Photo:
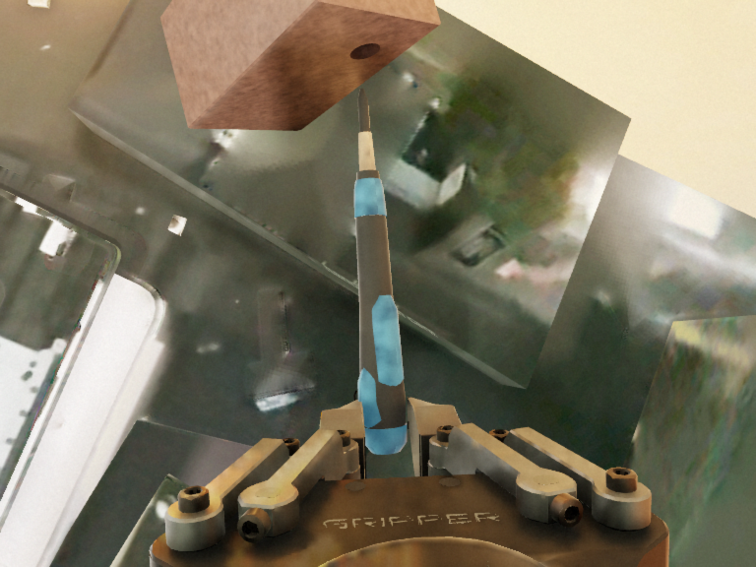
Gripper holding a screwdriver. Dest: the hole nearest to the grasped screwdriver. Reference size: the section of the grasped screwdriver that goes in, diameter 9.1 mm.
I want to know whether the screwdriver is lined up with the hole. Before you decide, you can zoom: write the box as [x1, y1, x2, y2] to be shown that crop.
[280, 0, 460, 180]
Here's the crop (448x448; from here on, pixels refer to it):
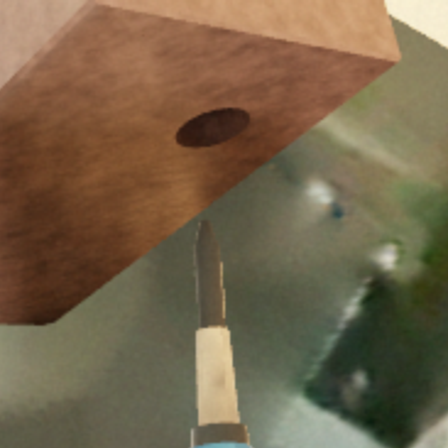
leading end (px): (205, 221)
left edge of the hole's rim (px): (175, 140)
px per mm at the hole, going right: 6.8
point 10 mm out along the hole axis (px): (230, 191)
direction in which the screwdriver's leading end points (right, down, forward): [-0.07, -1.00, 0.05]
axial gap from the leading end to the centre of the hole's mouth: 16 mm
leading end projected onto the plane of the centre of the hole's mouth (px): (175, 116)
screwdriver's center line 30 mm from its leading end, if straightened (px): (260, 419)
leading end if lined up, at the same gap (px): (241, 230)
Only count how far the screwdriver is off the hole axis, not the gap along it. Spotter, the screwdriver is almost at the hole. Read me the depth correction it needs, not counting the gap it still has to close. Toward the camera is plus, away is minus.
-7 mm
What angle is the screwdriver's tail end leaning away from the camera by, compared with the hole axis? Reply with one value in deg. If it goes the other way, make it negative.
1
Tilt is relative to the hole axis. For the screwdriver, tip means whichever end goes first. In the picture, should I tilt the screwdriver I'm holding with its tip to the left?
Yes
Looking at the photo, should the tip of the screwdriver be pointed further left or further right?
It should be pointed further left.
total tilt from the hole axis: 12 degrees
